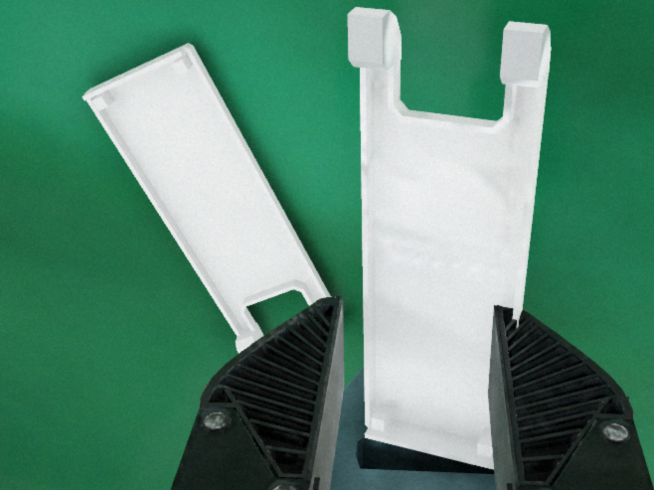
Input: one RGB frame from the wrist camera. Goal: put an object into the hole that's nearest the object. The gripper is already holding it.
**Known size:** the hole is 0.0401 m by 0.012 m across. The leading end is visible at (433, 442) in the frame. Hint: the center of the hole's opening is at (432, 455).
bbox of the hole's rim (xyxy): [355, 437, 509, 474]
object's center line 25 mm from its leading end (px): (436, 364)
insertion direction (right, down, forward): [-0.01, 0.83, 0.56]
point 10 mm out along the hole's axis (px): (433, 426)
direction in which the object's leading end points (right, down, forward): [-0.01, 0.83, 0.55]
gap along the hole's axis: 3.3 mm
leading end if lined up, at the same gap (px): (432, 446)
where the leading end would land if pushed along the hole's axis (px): (432, 451)

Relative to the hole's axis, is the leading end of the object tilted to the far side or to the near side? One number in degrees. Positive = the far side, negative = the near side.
0

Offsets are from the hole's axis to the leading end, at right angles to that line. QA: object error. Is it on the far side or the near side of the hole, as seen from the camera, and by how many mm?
Far side, 1.7 mm

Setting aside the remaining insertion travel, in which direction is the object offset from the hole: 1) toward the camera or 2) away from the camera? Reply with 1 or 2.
2

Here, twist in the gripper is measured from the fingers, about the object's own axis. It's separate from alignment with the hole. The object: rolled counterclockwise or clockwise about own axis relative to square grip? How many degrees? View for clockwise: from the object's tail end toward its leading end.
18° clockwise

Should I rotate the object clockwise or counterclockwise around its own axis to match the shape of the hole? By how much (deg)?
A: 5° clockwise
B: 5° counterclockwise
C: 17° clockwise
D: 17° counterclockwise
D

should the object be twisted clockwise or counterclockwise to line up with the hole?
counterclockwise
